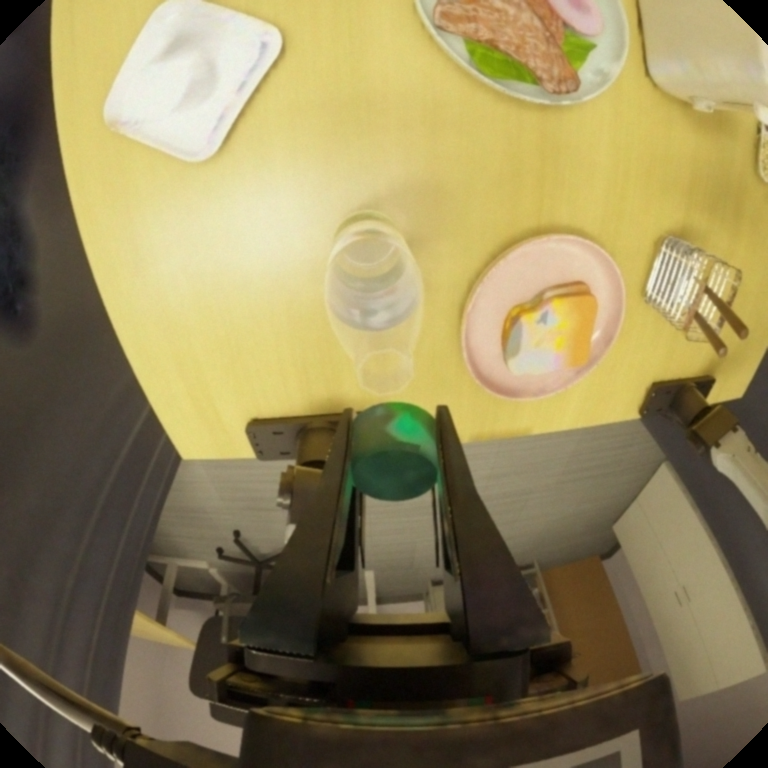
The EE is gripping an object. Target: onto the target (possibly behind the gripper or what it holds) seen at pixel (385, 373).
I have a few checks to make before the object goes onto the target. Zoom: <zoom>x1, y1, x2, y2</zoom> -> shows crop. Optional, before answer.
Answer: <zoom>300, 330, 480, 510</zoom>
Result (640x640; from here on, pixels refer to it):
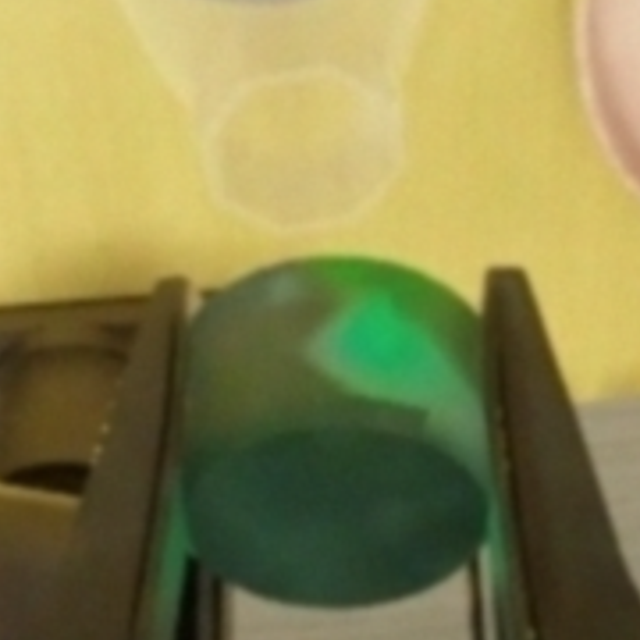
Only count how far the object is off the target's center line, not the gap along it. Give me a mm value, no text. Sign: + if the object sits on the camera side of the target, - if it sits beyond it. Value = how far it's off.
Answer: -4
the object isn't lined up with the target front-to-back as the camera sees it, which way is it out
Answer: back, away from the camera
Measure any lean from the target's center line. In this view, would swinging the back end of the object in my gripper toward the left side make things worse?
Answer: Yes
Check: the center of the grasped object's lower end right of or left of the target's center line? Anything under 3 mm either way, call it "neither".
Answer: neither
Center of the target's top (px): (302, 153)
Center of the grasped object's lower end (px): (335, 377)
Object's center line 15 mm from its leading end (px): (337, 495)
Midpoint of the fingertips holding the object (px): (333, 310)
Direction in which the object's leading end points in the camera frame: [0.01, -0.61, 0.79]
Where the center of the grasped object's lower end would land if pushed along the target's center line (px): (307, 177)
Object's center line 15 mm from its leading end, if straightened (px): (351, 495)
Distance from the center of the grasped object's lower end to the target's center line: 4 mm
